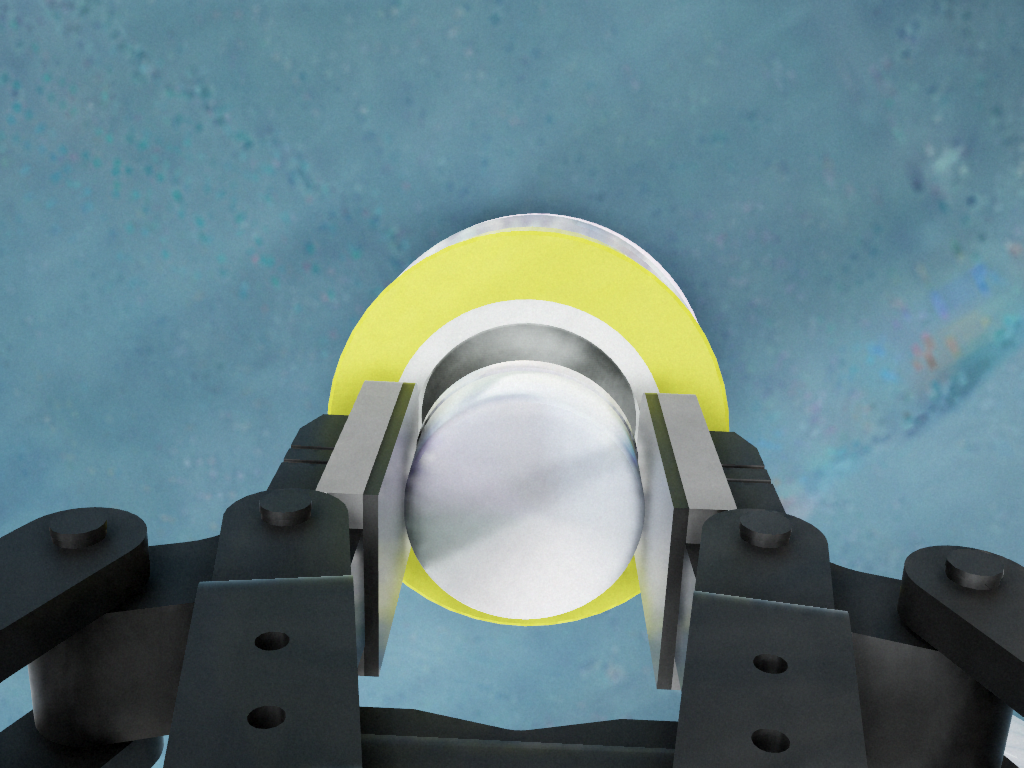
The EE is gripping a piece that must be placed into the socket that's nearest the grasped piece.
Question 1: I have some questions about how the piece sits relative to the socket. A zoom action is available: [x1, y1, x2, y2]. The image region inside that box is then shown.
[290, 260, 710, 680]
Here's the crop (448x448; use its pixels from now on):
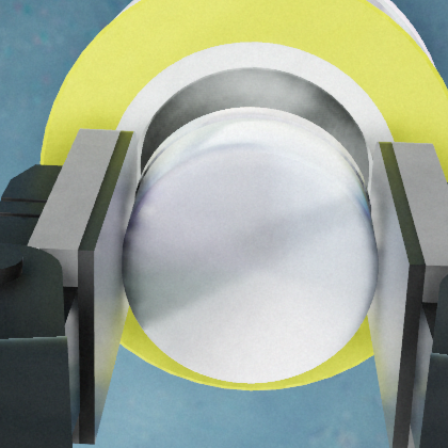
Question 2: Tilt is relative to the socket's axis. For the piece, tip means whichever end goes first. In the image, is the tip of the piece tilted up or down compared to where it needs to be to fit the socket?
up
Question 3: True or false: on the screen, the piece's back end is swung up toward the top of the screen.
False
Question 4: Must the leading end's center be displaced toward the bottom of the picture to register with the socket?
no
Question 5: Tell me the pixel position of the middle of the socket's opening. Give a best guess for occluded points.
(252, 185)
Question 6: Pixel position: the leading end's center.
(252, 213)
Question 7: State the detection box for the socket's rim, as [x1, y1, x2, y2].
[131, 67, 375, 301]
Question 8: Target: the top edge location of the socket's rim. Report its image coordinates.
(253, 63)
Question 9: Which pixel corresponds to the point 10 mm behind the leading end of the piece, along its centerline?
(250, 242)
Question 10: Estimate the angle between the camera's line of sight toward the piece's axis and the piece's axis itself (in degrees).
21 degrees
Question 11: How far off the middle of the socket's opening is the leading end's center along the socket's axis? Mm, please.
Can't tell exactly from nearly end-on: about 0 to 16 mm. A look from the side would help.
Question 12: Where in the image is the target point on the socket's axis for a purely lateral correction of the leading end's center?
(252, 188)
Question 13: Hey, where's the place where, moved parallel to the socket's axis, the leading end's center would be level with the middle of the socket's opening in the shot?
(252, 210)
